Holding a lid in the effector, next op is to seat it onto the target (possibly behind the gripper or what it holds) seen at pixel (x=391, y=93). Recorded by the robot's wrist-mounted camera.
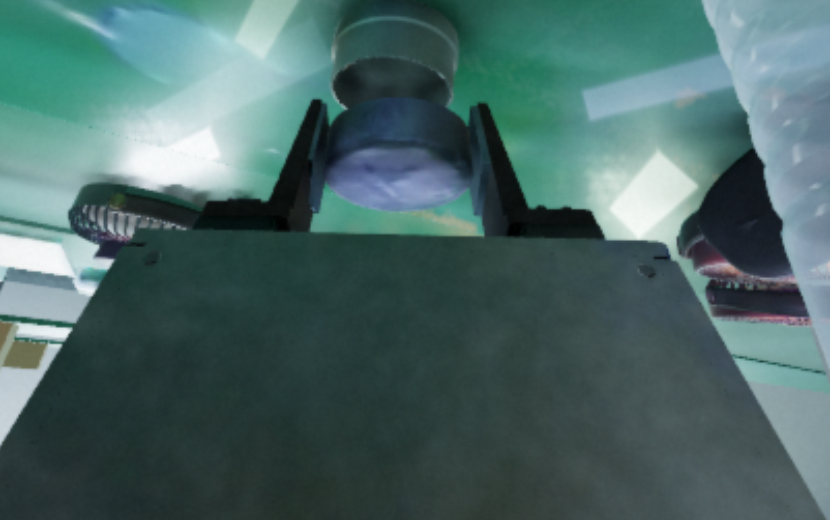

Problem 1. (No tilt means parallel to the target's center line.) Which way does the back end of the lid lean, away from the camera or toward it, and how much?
Toward the camera, 5 degrees.
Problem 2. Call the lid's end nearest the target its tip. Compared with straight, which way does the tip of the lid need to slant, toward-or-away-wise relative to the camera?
Toward the camera
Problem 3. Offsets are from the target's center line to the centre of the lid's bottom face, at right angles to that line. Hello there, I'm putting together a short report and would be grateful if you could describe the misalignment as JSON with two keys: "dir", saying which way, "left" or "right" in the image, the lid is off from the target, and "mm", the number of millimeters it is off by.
{"dir": "right", "mm": 5}
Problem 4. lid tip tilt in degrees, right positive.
-3
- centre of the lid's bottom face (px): (398, 140)
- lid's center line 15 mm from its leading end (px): (398, 170)
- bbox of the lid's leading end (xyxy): [327, 97, 470, 174]
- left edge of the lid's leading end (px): (327, 137)
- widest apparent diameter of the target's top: 125 px
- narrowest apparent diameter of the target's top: 69 px
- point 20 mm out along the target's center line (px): (388, 130)
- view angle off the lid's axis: 57°
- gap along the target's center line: 25 mm
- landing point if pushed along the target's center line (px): (402, 92)
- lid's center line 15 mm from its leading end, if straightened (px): (396, 172)
